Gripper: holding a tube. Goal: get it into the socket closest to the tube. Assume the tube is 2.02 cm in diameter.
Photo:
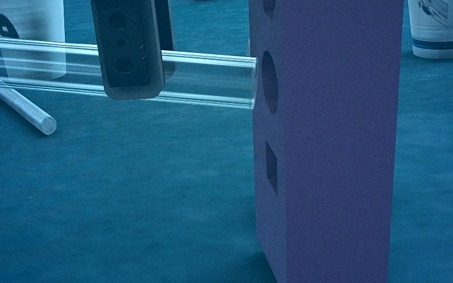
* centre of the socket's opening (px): (269, 82)
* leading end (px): (255, 83)
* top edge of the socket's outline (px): (265, 50)
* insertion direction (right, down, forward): [0.98, -0.13, 0.16]
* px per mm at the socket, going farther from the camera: 0.6
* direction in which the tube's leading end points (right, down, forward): [0.99, 0.09, -0.10]
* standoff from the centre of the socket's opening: 6 mm
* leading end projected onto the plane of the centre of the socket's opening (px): (269, 82)
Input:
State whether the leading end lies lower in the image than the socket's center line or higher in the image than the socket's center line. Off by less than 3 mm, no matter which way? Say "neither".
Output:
neither
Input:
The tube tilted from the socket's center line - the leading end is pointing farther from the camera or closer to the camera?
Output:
closer
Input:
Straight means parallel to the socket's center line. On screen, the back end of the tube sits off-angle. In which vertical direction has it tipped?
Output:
Up
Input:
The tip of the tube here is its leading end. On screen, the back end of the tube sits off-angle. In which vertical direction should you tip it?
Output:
Down
